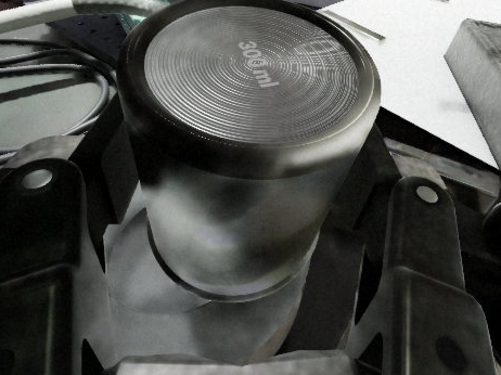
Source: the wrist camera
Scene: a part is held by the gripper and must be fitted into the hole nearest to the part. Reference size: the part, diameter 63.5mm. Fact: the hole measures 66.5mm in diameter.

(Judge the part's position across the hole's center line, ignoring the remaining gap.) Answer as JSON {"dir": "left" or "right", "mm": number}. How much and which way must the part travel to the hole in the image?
{"dir": "left", "mm": 22}
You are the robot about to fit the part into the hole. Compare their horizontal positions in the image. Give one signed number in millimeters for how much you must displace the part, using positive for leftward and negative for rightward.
+22 mm
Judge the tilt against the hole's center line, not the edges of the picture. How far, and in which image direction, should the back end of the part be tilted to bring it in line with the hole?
3.0° to the left
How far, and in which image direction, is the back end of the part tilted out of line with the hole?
3.0° to the right
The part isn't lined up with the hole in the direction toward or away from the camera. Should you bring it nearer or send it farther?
Farther
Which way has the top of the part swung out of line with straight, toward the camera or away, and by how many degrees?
Toward the camera, 9.3°
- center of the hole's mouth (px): [183, 224]
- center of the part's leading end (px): [238, 206]
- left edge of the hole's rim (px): [95, 244]
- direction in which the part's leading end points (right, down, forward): [-0.16, 0.68, 0.72]
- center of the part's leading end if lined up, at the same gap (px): [177, 197]
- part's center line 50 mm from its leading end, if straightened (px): [233, 98]
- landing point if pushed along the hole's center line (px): [239, 233]
